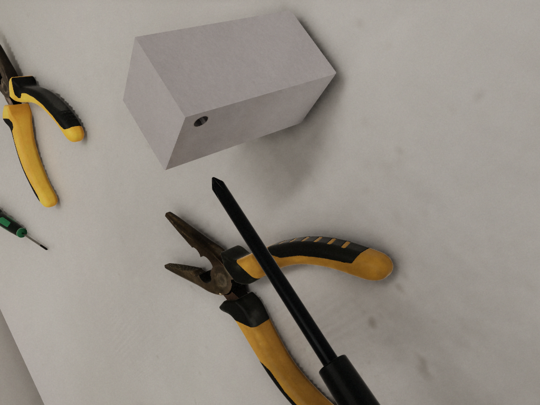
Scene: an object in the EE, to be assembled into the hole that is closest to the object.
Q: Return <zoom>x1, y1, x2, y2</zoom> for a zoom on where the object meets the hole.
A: <zoom>110, 80, 270, 240</zoom>
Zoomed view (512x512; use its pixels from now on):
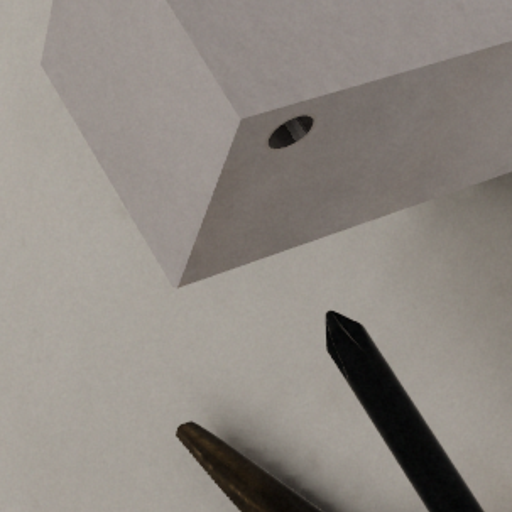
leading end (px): (329, 313)
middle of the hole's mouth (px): (290, 132)
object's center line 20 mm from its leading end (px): (419, 455)
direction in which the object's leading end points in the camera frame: [-0.50, -0.73, 0.46]
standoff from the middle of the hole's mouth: 17.2 mm
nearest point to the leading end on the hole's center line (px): (374, 264)
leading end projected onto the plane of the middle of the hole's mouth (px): (249, 183)

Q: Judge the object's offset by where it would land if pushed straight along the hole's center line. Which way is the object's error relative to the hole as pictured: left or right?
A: Left

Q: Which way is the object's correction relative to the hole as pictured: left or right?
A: Right

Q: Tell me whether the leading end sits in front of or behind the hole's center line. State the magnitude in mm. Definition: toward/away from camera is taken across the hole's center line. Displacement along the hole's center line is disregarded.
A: behind, 5.4 mm

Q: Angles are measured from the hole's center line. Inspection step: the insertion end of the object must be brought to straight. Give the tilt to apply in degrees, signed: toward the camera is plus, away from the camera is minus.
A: 15.0°
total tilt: 15.0°
